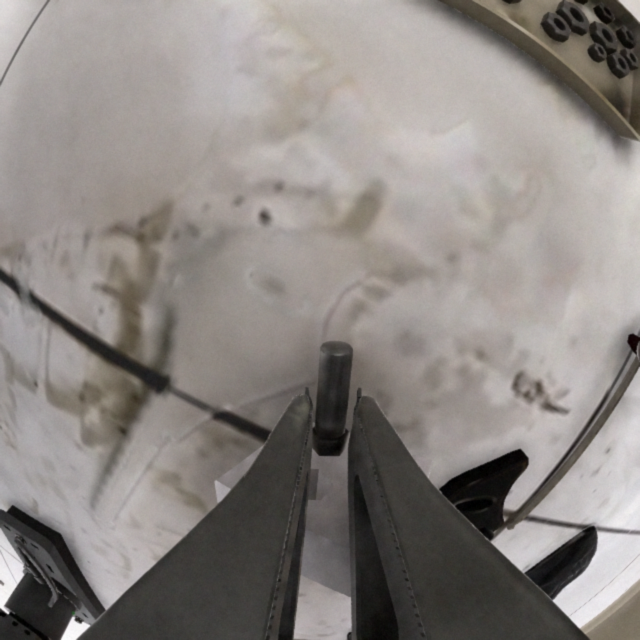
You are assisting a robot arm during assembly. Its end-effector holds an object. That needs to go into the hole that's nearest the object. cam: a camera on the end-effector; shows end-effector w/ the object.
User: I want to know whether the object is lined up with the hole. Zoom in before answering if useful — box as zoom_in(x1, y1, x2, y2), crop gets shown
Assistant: zoom_in(230, 310, 470, 550)
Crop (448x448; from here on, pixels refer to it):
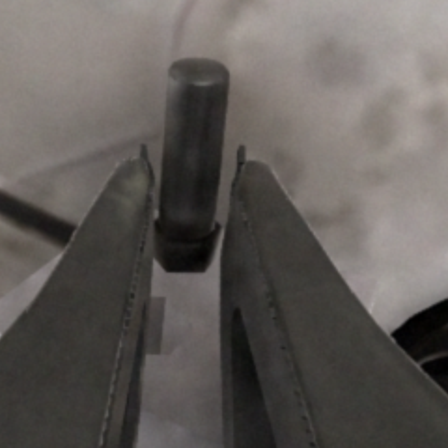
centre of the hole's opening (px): [141, 323]
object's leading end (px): [183, 255]
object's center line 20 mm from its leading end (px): [193, 144]
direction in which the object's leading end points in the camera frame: [-0.05, 0.95, 0.32]
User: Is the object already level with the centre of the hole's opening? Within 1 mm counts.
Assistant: no
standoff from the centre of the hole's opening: 16.8 mm
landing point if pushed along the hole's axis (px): [174, 332]
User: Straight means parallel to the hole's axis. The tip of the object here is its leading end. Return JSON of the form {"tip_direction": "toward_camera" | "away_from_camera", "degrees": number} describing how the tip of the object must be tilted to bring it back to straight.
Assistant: {"tip_direction": "toward_camera", "degrees": 4}
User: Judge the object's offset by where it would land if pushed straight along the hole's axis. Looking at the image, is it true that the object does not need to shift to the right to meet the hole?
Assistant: Yes
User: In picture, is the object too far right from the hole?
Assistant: Yes
